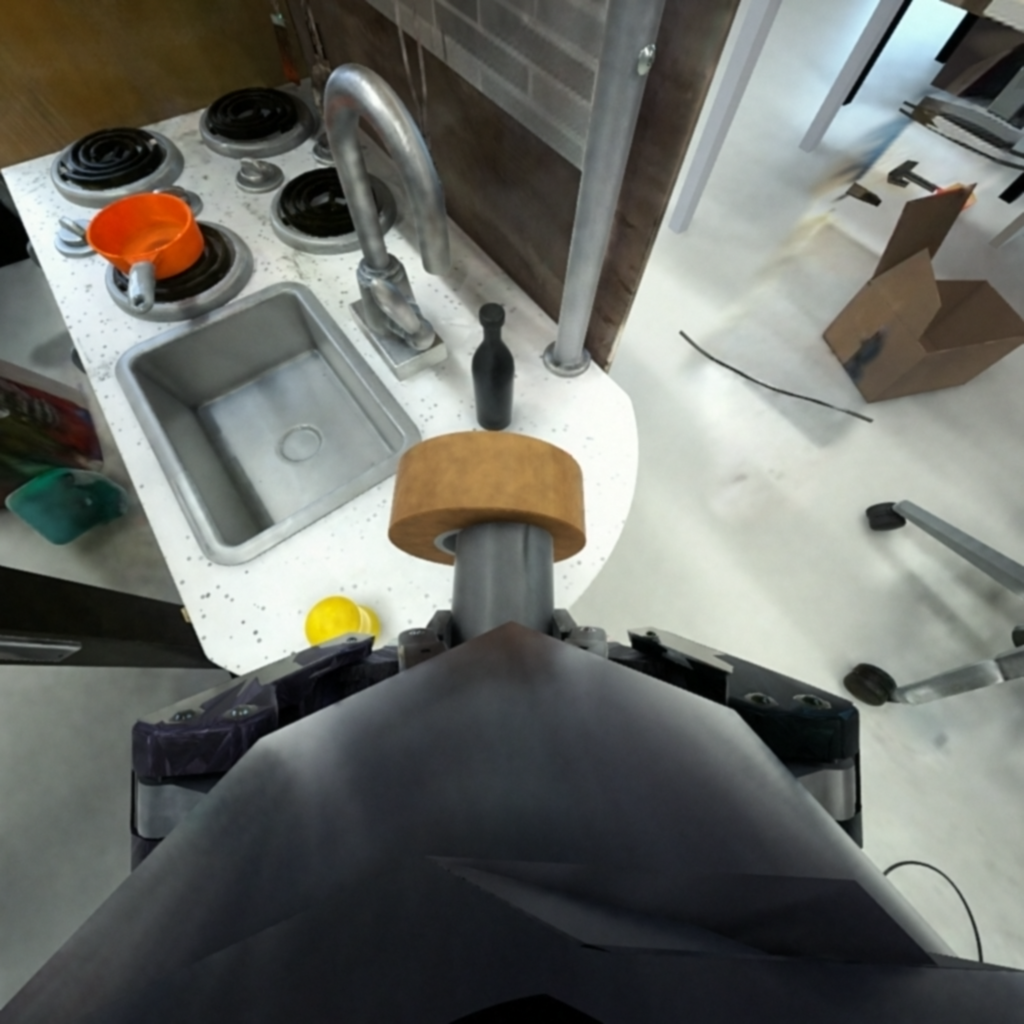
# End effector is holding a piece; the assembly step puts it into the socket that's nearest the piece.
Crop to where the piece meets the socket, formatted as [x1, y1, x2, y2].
[400, 410, 670, 680]
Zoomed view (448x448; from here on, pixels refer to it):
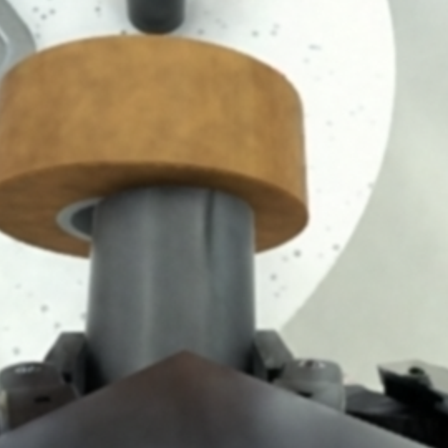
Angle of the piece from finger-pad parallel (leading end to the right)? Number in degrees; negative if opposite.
2
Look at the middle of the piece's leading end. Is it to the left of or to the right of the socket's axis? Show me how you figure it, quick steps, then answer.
Leading end at (173, 213), socket at (146, 225)
Gap along the axis ≈ 1.5 mm
Pushed straight in, it lands at (174, 208)
Its miss has a component of 27.2 px to the right
Scale that way ≈ 3.51 px/mm
Offset = 27.2 / 3.51 = 7.7 mm
Answer: right
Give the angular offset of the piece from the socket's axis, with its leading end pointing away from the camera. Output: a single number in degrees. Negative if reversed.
0
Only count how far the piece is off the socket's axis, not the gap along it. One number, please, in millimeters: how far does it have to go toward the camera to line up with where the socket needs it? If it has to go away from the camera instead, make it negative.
-16.5 mm
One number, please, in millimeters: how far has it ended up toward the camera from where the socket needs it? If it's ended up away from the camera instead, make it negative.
+16.5 mm
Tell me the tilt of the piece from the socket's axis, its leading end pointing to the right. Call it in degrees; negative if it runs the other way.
0
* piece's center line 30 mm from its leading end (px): (171, 324)
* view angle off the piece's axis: 71°
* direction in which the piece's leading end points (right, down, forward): [0.01, -0.92, 0.38]
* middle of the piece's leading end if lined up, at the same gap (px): (145, 230)
